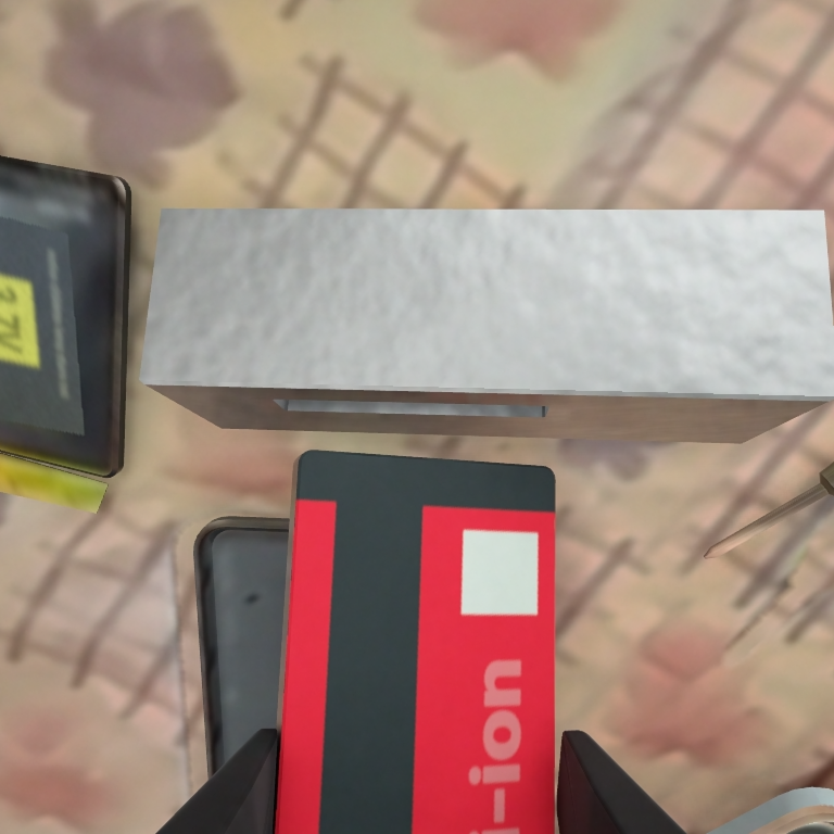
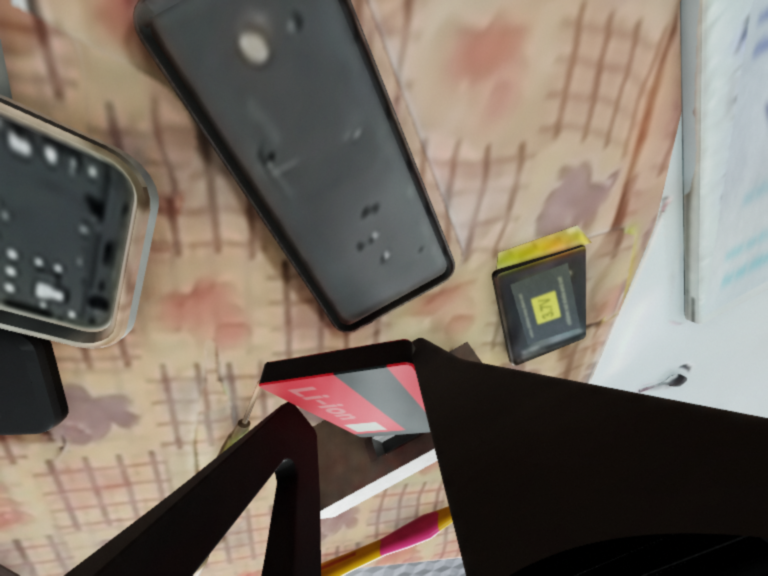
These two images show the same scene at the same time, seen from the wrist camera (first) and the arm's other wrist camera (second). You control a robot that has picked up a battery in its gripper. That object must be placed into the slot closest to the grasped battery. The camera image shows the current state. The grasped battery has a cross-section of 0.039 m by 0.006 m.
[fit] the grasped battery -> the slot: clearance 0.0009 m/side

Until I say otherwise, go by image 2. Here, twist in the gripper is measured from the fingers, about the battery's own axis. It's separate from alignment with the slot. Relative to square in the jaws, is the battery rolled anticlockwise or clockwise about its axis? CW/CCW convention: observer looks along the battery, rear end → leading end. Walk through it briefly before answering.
Across its leading end, its midline runs from (405, 417) to (406, 434)
Square in the fingers, that would run from (403, 418) to (408, 433)
So it's rolled about 17° clockwise
So: clockwise

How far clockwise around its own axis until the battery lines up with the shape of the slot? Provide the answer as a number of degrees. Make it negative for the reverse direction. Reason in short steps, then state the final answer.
Across its leading end, its midline runs from (405, 417) to (406, 434)
Matched to the slot, that would run from (403, 418) to (409, 433)
So it's rolled about 22° clockwise
So: -22

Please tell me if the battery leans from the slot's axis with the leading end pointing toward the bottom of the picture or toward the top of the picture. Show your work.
Leading end at (406, 425)
50 mm back along its center line: (353, 383)
If it were straight, that would be at (357, 389)
The difference has a component of 7.0 px toward the top of the picture
At about 3.86 px/mm, that's 7.0 / 3.86 = 1.8 mm
Its rear end leans asin(1.8 / 50) = 2° that way, so its leading end points toward the bottom of the picture
So: down

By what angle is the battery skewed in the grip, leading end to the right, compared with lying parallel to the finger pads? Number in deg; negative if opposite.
-2

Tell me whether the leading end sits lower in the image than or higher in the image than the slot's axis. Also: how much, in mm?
lower, 1.7 mm

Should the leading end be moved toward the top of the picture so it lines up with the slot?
yes

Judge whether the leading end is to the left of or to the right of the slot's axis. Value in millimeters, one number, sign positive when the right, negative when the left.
-2.6

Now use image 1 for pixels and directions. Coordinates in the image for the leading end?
(428, 459)

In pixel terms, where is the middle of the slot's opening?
(410, 408)

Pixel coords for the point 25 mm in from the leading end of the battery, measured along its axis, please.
(422, 635)

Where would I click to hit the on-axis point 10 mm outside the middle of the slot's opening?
(407, 474)

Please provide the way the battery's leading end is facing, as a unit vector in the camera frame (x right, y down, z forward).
[0.03, -0.99, 0.17]

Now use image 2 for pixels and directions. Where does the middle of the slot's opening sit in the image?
(416, 424)

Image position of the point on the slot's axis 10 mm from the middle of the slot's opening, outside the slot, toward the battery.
(411, 419)

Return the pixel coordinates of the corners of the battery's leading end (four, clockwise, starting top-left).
(361, 421), (454, 413), (457, 430), (360, 437)

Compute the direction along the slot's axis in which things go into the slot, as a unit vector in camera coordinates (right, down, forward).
[0.32, 0.56, 0.76]

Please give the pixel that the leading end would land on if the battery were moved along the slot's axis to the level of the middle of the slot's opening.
(411, 429)

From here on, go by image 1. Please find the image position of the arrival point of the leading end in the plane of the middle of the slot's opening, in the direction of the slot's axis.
(430, 408)
